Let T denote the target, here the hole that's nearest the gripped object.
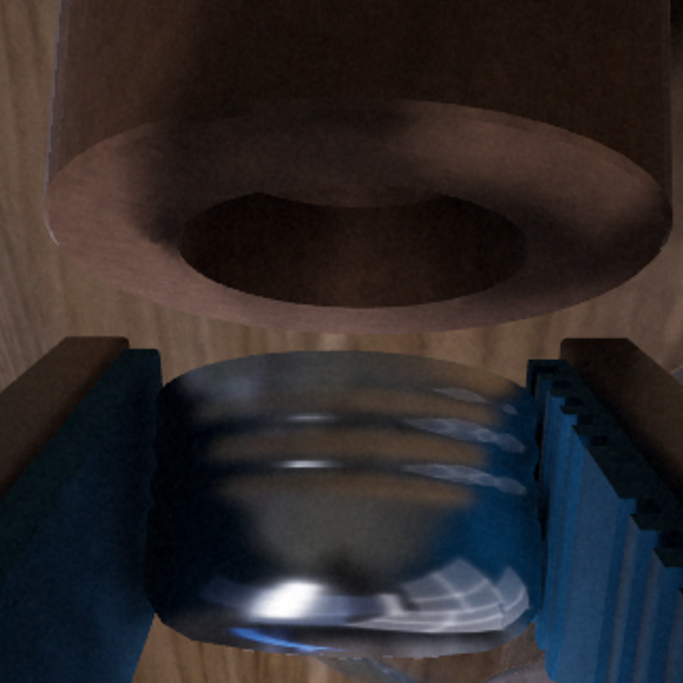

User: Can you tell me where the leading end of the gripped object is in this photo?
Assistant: (345, 416)

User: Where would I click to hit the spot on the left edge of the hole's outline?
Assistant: (179, 253)

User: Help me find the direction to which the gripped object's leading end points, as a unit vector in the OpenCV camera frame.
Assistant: [0.04, -0.97, 0.23]

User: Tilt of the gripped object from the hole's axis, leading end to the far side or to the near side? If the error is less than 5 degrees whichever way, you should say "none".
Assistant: Far side

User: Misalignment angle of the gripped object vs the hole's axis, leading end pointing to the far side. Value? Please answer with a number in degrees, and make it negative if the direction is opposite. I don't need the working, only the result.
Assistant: 6

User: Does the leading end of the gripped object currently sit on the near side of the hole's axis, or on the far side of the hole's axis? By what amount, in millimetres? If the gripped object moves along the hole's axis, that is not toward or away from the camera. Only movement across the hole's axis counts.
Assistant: Near side, 9 mm

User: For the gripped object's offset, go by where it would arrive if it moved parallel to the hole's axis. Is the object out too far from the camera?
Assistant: No

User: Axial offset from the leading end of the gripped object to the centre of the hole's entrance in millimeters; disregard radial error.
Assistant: 18 mm

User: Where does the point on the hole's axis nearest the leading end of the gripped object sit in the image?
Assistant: (345, 431)

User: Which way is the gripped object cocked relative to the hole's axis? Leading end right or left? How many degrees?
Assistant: 0 degrees

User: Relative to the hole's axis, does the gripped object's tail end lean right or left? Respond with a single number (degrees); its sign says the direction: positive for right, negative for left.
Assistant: 0

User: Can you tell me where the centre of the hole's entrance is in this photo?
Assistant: (351, 257)

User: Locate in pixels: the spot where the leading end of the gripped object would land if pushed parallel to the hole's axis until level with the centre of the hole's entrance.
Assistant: (352, 223)
